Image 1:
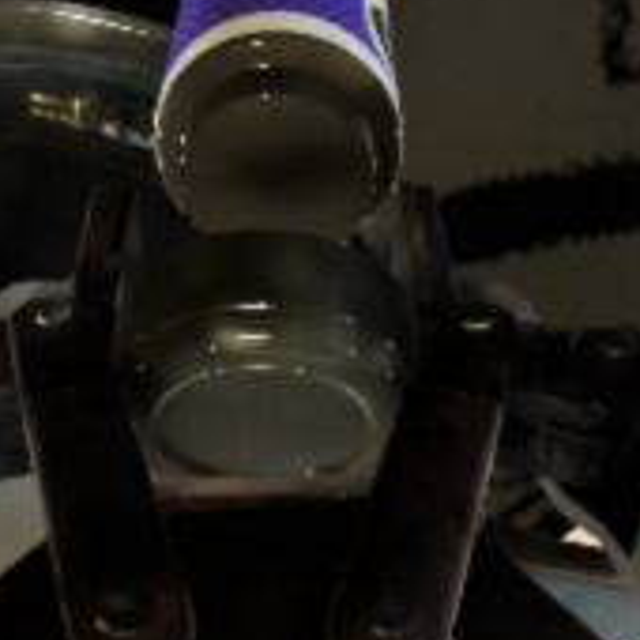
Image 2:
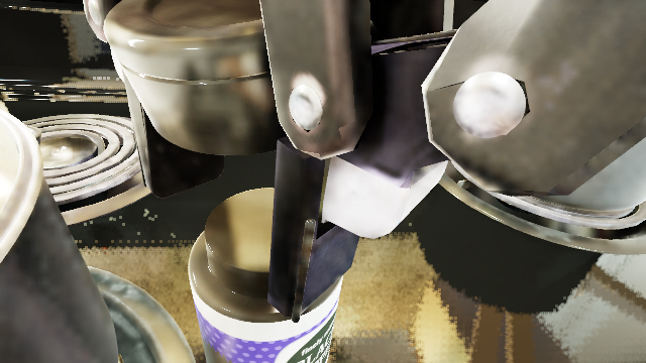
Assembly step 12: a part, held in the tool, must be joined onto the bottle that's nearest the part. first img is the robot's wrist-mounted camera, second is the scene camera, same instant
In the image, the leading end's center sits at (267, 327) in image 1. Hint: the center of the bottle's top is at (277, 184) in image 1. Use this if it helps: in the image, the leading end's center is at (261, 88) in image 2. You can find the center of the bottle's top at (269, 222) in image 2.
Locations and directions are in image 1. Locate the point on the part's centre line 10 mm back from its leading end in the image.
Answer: (265, 383)
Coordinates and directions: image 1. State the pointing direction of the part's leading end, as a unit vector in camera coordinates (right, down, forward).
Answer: [-0.01, -0.83, 0.56]
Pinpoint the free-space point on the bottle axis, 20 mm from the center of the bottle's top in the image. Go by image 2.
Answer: (270, 159)
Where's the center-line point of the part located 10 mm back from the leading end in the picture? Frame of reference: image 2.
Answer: (249, 39)
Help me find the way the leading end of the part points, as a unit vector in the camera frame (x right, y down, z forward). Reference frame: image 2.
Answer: [0.08, 0.70, 0.71]
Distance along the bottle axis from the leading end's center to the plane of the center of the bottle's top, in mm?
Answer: 37.7 mm
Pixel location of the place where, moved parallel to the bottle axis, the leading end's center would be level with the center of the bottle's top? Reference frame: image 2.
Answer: (262, 224)
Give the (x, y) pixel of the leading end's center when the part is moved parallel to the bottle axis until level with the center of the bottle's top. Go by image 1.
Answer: (273, 194)
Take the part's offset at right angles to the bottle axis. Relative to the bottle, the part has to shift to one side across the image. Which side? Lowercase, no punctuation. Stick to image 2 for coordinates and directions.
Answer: right
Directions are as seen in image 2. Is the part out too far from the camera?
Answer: No
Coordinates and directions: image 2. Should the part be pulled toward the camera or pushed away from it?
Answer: pushed
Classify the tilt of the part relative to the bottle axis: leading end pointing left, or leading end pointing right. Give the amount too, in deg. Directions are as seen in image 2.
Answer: 11° right
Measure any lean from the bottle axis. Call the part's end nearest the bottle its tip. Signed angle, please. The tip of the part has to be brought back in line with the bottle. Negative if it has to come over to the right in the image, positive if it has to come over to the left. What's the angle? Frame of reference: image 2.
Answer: 11°
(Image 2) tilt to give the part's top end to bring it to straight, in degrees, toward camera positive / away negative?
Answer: -10°
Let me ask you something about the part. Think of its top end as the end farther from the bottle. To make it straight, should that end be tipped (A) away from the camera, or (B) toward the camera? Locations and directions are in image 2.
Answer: A
